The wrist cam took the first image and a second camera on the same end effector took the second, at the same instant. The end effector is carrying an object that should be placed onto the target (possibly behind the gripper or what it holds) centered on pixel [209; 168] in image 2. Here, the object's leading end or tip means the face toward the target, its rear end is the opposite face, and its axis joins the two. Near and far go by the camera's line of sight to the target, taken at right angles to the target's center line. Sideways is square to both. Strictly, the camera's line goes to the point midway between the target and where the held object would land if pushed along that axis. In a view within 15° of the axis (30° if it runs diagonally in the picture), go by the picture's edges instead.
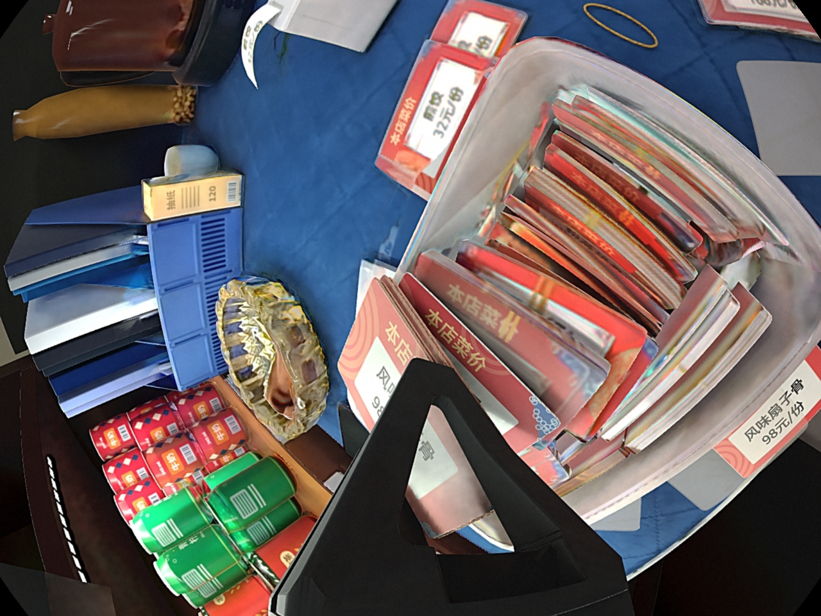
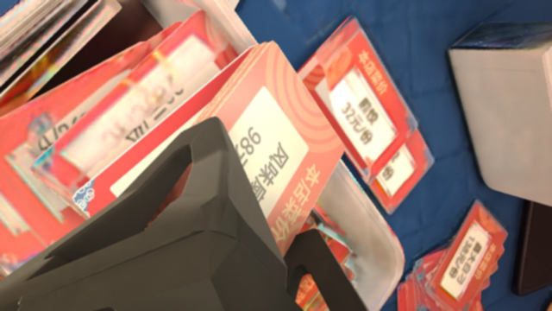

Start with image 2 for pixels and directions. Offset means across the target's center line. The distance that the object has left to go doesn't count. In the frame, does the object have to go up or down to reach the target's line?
It has to go up in the frame.
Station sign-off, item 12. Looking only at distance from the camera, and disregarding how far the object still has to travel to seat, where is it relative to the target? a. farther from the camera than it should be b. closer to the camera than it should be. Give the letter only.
a
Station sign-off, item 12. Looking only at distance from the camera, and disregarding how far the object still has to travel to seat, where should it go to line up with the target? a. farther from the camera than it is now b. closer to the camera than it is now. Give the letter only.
b
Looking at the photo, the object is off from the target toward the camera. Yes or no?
No
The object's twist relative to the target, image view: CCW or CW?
CCW
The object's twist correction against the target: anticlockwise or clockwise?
The twist correction is clockwise.
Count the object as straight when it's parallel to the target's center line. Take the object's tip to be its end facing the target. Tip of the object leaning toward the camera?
Yes
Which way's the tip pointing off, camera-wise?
Toward the camera.
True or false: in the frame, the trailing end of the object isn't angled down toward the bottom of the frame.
True
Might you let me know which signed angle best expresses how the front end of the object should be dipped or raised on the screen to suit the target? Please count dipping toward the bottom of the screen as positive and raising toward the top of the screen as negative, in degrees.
-17.5°
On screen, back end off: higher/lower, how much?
Higher, 17.5°
